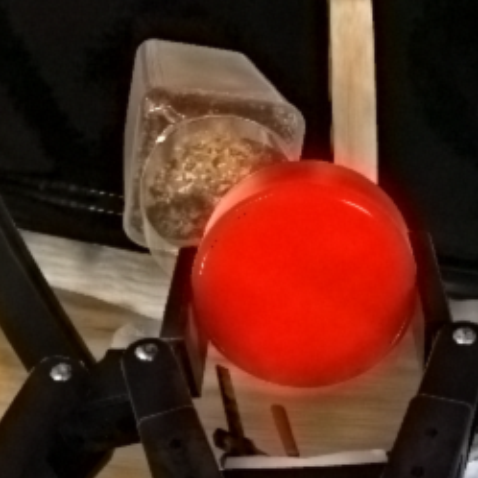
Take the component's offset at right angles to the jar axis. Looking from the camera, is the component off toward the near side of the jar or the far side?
Far side
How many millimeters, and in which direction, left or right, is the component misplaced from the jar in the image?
15.7 mm, right
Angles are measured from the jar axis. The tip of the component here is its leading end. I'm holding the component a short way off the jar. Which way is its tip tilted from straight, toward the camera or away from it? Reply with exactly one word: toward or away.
away
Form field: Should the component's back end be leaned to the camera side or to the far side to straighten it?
The back end should be leaned 10.1° to the far side.
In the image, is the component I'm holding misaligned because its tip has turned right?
Yes
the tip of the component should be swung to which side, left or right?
left
